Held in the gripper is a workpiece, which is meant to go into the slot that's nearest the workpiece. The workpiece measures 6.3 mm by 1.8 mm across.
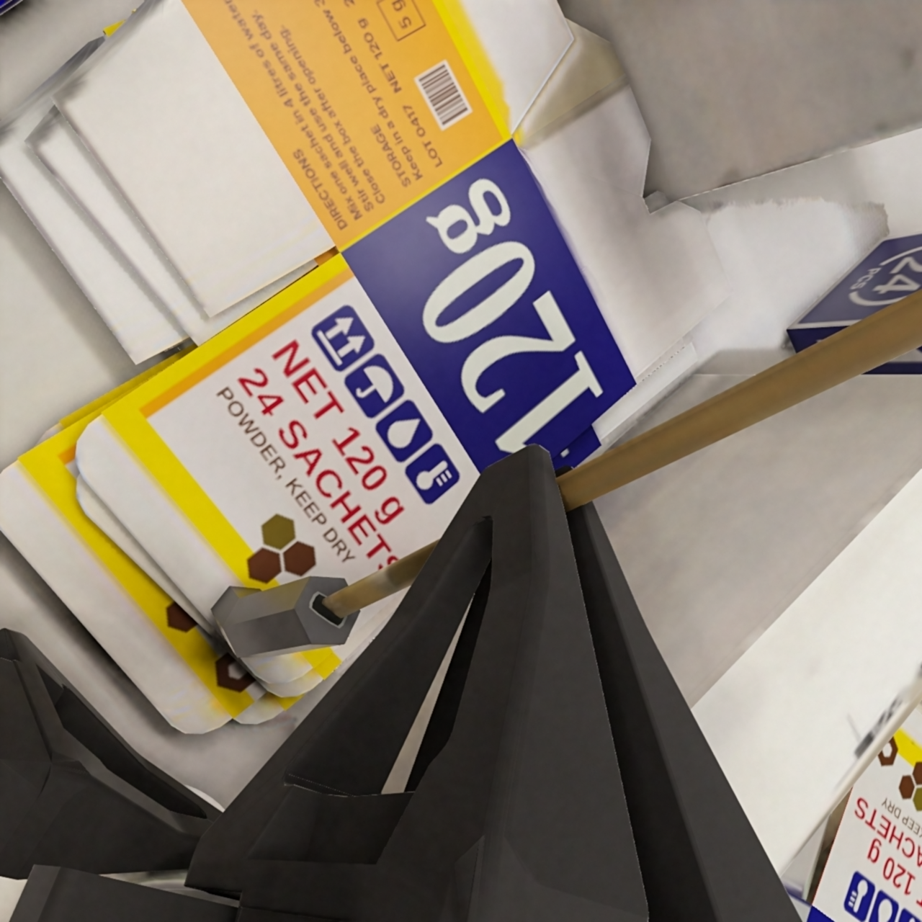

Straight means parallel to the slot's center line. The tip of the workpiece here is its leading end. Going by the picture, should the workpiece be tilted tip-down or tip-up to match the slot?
tip-up
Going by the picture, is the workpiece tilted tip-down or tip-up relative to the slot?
tip-down
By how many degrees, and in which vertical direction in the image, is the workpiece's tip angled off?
7.3° down
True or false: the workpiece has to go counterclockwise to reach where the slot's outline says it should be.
True.
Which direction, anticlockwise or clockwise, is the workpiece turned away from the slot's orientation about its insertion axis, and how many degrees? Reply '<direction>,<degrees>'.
clockwise,5.0
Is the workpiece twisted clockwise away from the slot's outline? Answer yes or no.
Yes
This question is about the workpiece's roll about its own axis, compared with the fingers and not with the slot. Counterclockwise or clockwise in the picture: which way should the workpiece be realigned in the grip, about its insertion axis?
counterclockwise
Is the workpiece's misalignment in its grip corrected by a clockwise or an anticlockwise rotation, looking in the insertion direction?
Anticlockwise
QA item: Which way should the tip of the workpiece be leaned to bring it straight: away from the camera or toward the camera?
The tip should be leaned 2.2° away from the camera.
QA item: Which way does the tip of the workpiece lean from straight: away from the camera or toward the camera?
The tip leans 2.2° toward the camera.
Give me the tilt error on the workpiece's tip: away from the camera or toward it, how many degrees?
Toward the camera, 2.2°
